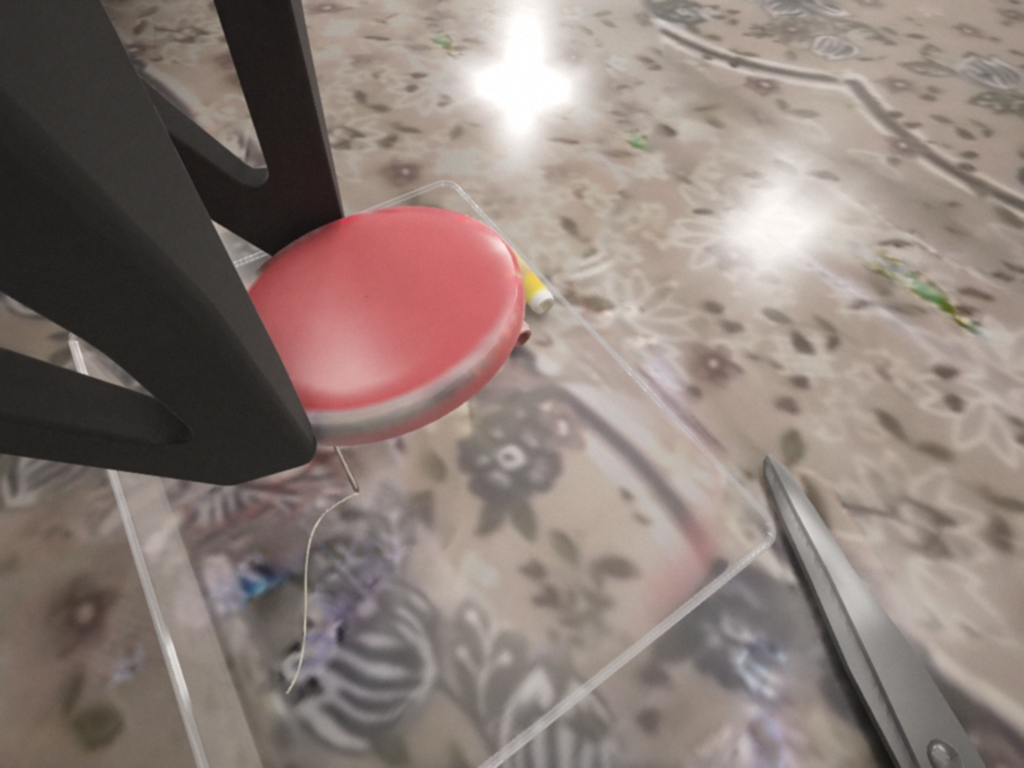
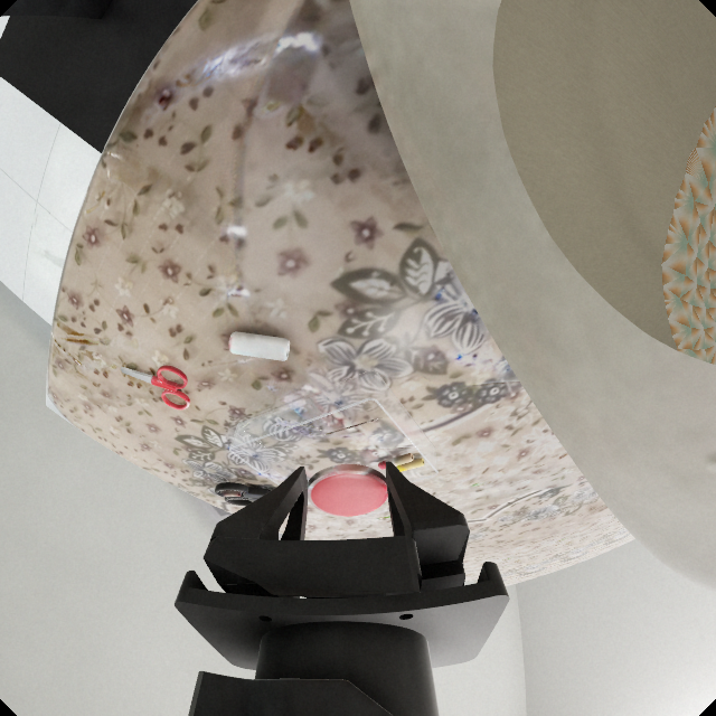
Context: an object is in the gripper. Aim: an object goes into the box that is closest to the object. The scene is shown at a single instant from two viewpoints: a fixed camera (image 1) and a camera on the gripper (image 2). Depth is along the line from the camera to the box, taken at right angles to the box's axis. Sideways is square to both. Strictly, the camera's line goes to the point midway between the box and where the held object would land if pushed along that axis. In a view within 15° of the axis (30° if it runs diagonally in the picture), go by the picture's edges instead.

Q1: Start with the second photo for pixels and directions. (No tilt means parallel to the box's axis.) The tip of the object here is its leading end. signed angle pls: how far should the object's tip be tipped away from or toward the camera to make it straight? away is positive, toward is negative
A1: -9°
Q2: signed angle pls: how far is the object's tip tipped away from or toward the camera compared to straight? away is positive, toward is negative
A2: +9°
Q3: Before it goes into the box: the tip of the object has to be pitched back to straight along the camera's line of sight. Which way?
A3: Toward the lens
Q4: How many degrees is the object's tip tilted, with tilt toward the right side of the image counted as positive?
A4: -5°
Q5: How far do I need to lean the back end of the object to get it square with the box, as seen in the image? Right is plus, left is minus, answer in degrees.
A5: -5°
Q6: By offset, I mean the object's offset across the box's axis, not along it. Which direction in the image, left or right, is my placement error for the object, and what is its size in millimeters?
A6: Right, 9.4 mm
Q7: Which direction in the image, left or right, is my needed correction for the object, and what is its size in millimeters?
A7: Left, 9.4 mm
